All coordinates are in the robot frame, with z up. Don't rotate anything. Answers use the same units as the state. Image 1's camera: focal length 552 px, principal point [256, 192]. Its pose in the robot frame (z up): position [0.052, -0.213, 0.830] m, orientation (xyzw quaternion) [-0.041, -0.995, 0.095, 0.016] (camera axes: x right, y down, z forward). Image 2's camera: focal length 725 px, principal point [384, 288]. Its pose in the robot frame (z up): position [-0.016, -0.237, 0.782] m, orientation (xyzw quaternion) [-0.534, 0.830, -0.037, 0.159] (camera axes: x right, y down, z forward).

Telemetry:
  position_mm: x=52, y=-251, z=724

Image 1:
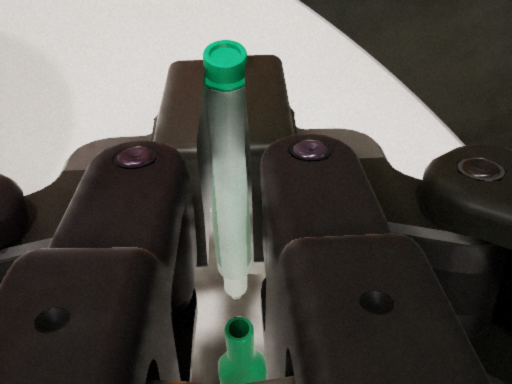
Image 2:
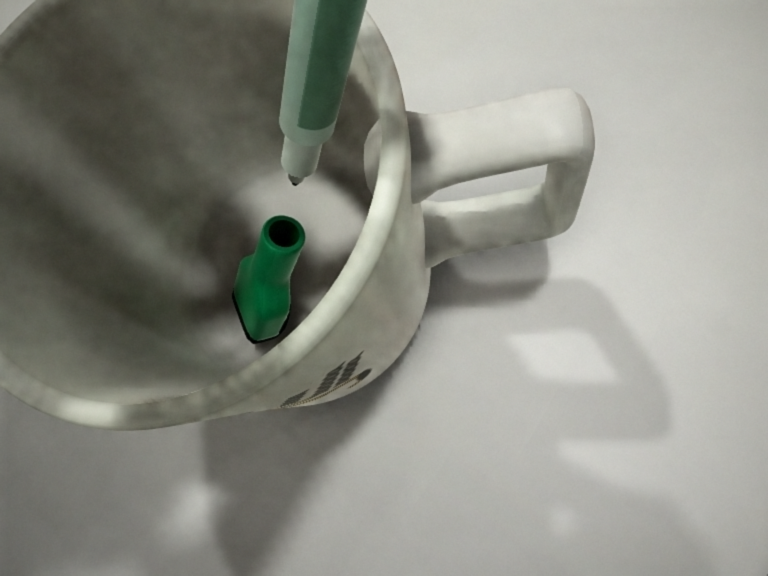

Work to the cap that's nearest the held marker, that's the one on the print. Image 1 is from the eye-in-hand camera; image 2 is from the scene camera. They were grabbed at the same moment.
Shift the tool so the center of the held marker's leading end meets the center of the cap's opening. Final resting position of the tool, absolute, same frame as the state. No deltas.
x=52, y=-241, z=705
